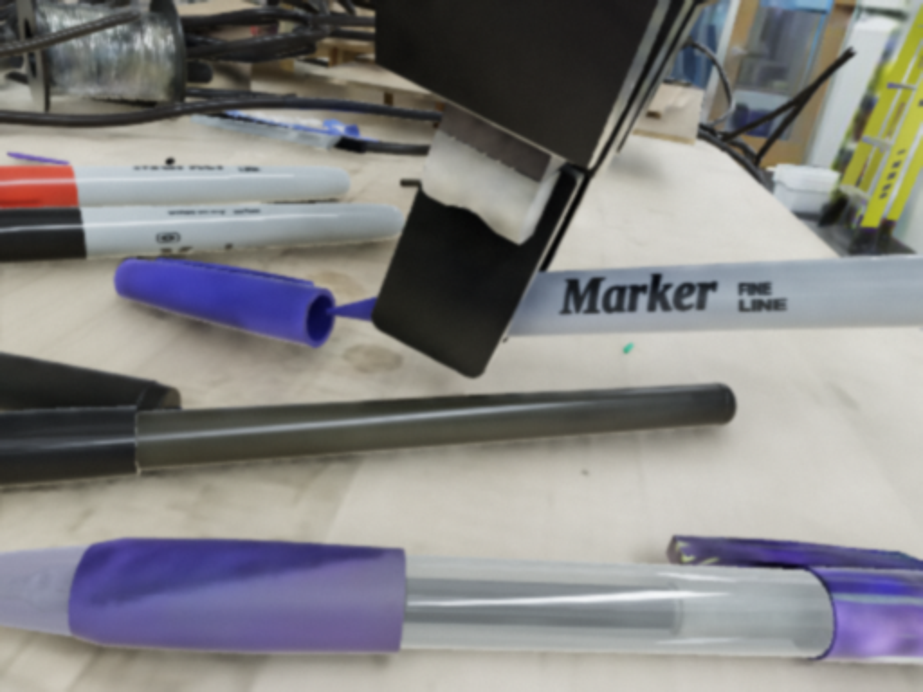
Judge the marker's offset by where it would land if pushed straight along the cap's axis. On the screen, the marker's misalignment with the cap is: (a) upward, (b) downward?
(a) upward

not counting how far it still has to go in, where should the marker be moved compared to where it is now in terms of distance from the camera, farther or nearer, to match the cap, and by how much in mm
farther, 1.9 mm

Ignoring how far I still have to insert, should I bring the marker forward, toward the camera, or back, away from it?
I should bring it back.

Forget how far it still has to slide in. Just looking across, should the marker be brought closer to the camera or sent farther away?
farther away

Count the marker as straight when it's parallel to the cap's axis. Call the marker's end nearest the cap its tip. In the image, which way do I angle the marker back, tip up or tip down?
Tip up

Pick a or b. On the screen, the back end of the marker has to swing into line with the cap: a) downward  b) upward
a
